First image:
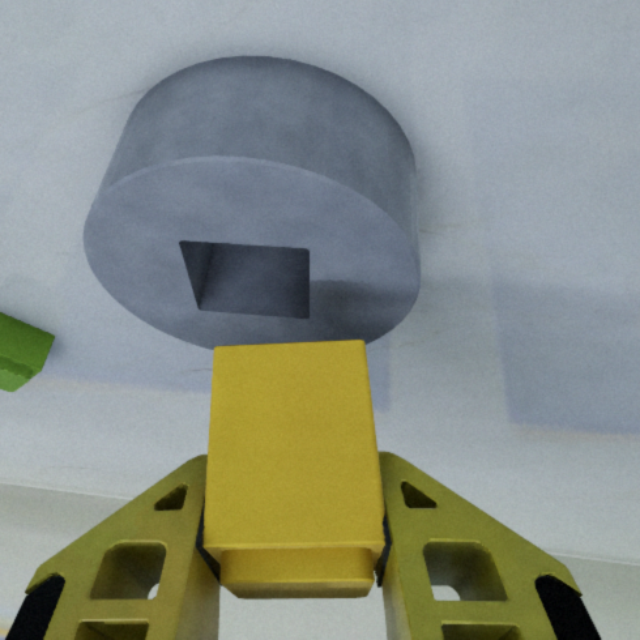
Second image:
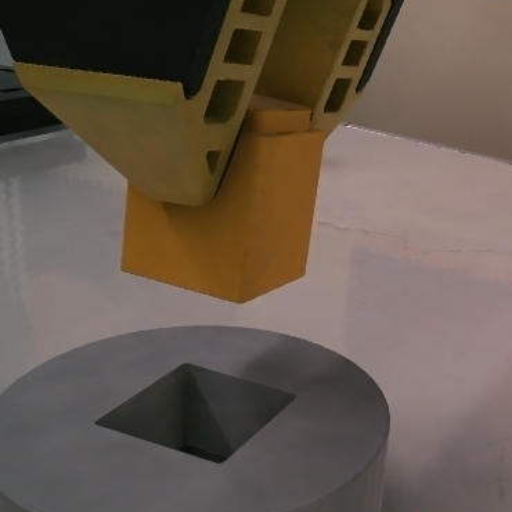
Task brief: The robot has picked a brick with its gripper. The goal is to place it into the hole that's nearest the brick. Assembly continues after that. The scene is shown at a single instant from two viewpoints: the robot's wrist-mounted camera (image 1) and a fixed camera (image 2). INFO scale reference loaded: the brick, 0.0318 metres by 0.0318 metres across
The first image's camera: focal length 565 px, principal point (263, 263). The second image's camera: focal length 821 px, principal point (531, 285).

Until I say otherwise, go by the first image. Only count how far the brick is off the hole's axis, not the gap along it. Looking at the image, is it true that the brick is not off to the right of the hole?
No
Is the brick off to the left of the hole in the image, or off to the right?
It's off to the right.
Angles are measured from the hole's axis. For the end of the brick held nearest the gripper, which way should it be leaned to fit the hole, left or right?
left
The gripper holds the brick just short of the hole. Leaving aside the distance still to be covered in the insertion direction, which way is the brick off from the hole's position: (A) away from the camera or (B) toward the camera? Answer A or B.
B
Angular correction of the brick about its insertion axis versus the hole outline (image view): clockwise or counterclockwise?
clockwise
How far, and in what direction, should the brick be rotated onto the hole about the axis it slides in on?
2 degrees clockwise
